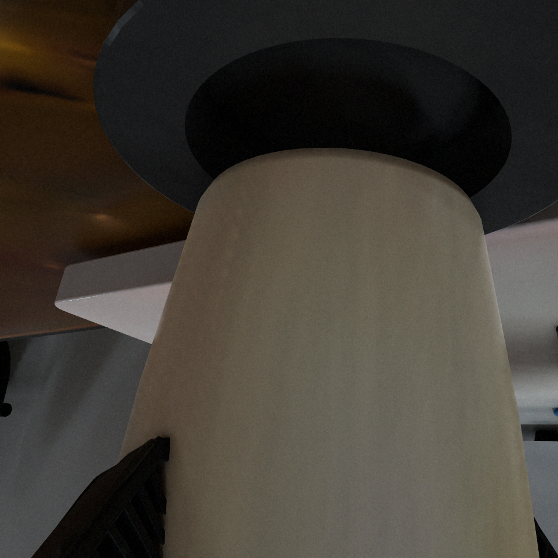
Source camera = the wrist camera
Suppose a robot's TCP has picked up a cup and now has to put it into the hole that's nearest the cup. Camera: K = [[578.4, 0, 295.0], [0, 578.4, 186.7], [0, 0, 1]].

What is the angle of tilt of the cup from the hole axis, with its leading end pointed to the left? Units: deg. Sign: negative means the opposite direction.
0
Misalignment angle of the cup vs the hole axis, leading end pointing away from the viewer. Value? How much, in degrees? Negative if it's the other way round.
-1
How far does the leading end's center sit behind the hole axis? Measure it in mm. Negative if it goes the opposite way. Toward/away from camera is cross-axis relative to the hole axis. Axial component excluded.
14.7
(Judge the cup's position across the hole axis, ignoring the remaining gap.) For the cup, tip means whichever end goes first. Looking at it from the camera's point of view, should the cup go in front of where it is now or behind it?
front
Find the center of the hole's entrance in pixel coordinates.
[343, 152]
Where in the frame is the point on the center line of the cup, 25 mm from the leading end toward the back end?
[330, 312]
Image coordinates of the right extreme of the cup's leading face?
[471, 223]
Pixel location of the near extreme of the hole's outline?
[350, 38]
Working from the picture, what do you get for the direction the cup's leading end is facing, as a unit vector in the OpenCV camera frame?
[0.09, -0.87, 0.48]
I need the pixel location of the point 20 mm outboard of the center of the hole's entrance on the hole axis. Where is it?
[338, 230]
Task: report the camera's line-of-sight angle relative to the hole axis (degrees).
56
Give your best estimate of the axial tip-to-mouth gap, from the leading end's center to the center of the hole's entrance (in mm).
8.5
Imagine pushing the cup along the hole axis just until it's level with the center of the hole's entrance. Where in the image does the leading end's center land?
[339, 184]
